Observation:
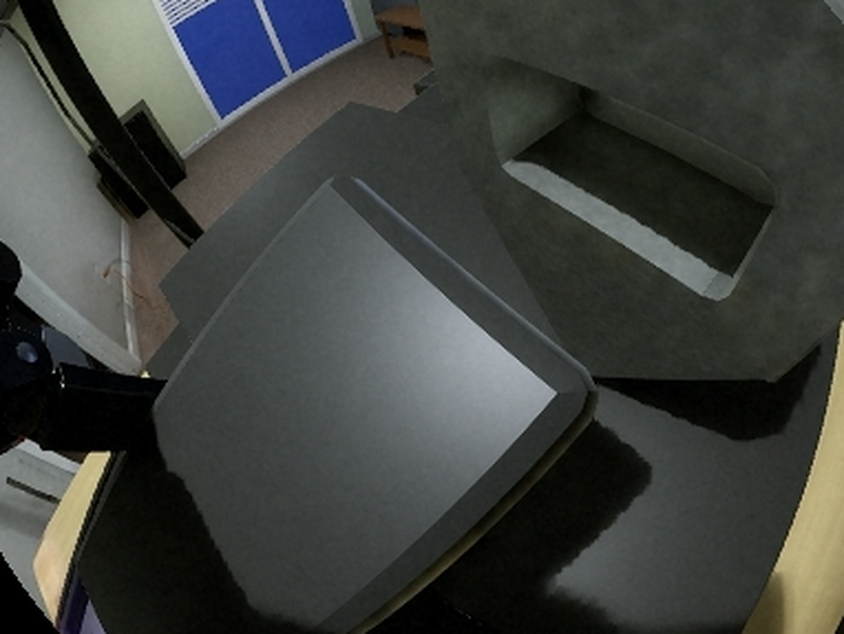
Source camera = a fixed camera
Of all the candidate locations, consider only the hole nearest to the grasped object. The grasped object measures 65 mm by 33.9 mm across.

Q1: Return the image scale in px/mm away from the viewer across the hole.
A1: 3.1
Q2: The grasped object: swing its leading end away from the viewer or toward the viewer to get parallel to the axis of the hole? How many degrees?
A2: Away, 11°
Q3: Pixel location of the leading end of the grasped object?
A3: (471, 282)
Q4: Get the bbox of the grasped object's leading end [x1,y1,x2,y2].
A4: [343, 162, 606, 395]
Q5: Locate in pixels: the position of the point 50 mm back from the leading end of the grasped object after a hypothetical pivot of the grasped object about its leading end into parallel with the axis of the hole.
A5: (270, 454)
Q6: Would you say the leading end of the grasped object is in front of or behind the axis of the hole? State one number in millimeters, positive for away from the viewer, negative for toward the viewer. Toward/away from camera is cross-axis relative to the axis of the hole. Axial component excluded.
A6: 9.7
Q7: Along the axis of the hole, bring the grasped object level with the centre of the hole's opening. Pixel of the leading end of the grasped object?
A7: (580, 187)
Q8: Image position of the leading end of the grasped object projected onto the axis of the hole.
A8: (484, 274)
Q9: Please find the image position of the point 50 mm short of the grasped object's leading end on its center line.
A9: (308, 464)
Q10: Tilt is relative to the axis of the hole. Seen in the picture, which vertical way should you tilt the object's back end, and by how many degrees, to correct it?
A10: Up, 7°
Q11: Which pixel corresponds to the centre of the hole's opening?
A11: (602, 171)
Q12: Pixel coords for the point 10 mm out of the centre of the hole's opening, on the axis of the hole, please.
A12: (571, 198)
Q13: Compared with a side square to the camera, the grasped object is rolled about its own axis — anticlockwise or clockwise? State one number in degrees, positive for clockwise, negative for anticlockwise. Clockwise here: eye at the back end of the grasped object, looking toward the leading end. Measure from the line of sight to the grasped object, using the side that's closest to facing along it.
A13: -26
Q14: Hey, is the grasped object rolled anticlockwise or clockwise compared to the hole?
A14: Clockwise
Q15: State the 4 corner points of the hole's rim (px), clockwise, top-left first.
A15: (477, 48), (789, 184), (721, 308), (498, 168)
